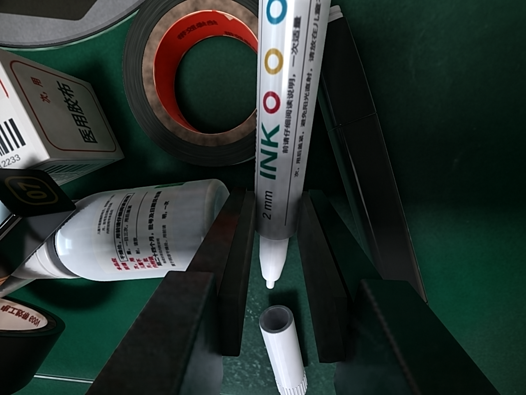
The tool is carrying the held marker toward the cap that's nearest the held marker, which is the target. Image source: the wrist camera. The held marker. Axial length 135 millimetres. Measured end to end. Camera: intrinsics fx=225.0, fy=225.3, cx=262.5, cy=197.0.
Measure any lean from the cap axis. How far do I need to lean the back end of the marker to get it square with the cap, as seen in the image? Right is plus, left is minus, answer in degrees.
-12.0°
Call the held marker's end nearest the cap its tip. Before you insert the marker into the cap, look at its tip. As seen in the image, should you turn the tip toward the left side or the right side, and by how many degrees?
The right side, 12.0 degrees
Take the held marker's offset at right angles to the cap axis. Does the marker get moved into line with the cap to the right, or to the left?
left
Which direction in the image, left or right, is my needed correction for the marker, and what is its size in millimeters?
Left, 0.8 mm
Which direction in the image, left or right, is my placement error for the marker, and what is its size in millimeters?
Right, 0.8 mm
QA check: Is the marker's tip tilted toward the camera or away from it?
The tip is tilted 15.4° away from the camera.
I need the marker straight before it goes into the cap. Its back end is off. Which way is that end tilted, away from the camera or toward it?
Toward the camera.
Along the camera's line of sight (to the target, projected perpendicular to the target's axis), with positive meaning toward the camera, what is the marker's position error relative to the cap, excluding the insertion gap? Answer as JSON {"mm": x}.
{"mm": -3.1}
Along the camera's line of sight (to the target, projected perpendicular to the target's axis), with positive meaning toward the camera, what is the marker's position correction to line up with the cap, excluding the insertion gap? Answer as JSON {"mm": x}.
{"mm": 3.1}
